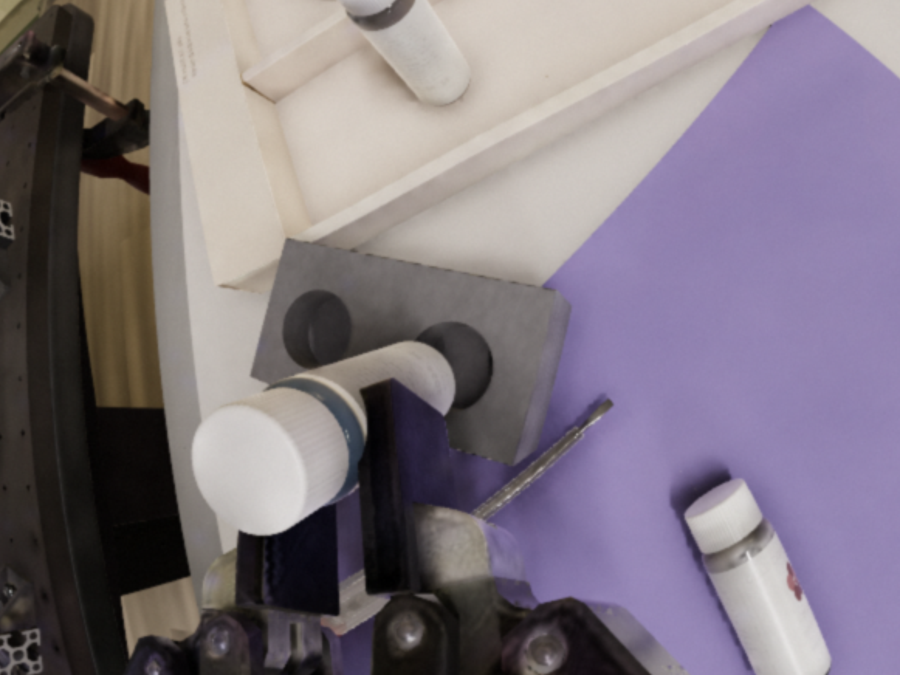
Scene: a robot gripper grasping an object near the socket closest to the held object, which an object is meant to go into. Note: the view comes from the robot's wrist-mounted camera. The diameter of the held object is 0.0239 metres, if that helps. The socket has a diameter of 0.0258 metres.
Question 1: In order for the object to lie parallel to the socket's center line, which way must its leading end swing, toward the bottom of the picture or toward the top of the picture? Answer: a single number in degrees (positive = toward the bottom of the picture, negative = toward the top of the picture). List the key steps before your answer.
Leading end at (414, 383)
50 mm back along its center line: (329, 429)
If it were straight, that would be at (315, 383)
The difference has a component of 45.0 px toward the bottom of the picture
At about 5.2 px/mm, that's 45.0 / 5.2 = 8.7 mm
Its rear end leans asin(8.7 / 50) = 10° that way, so its leading end points toward the top of the picture
=> 10
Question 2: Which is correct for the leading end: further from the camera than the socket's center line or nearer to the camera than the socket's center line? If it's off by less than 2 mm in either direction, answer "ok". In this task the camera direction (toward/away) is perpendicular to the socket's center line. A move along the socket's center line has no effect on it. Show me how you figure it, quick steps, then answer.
Leading end at (414, 383), socket at (448, 366)
Gap along the axis ≈ 9.1 mm
Pushed straight in, it lands at (426, 383)
Its miss has a component of 21.3 px further from the camera
Scale that way ≈ 3.33 px/mm
Offset = 21.3 / 3.33 = 6.4 mm
=> further
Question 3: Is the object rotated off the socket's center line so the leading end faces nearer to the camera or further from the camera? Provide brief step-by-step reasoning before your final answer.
Leading end at (414, 383)
50 mm back along its center line: (329, 429)
If it were straight, that would be at (315, 383)
The difference has a component of 13.6 px nearer to the camera
At about 4.53 px/mm, that's 13.6 / 4.53 = 3.0 mm
Its rear end leans asin(3.0 / 50) = 3° that way, so its leading end points further from the camera
=> further
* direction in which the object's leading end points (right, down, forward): [0.39, 0.07, 0.92]
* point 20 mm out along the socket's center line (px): (422, 365)
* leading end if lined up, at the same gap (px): (437, 366)
